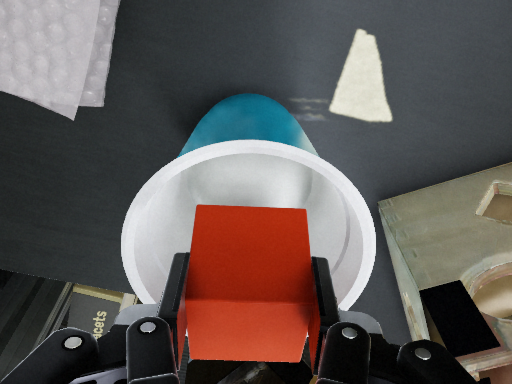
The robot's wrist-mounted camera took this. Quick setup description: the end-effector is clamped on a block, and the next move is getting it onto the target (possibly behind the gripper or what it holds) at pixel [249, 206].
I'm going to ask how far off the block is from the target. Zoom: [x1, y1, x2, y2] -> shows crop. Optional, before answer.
[130, 130, 350, 350]
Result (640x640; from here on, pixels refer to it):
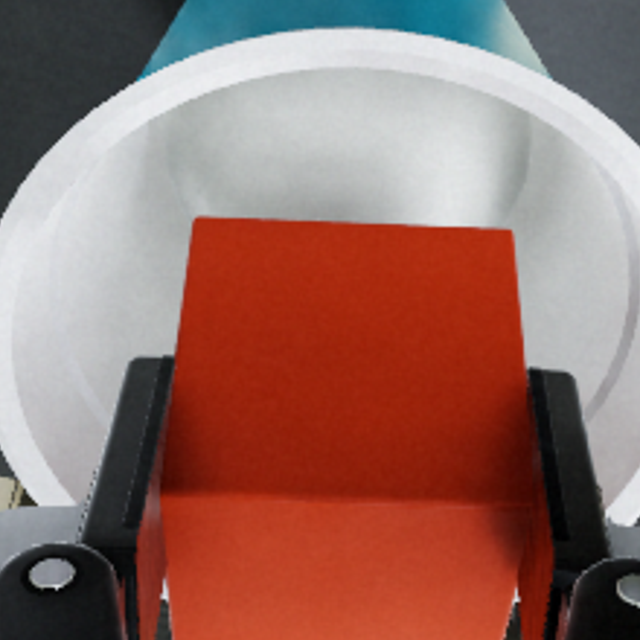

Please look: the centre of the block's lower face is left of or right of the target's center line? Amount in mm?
0.2 mm left

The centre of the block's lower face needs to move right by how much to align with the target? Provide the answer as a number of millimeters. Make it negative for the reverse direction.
0.2

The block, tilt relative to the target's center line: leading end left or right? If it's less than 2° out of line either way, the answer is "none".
none

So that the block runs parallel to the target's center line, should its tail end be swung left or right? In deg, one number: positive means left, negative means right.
-1

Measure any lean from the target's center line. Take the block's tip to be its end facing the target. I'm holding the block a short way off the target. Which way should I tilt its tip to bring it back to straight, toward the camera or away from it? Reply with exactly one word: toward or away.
away

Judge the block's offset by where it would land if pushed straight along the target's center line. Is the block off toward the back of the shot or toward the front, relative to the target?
Toward the back

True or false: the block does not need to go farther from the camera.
True
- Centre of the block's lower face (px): x=347, y=320
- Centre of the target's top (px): x=348, y=221
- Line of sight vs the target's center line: 30°
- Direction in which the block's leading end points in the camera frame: [0.01, -0.71, 0.70]
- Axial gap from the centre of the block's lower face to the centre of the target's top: 26.2 mm
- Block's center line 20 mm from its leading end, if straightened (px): x=348, y=404
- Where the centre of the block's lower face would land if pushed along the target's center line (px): x=347, y=230
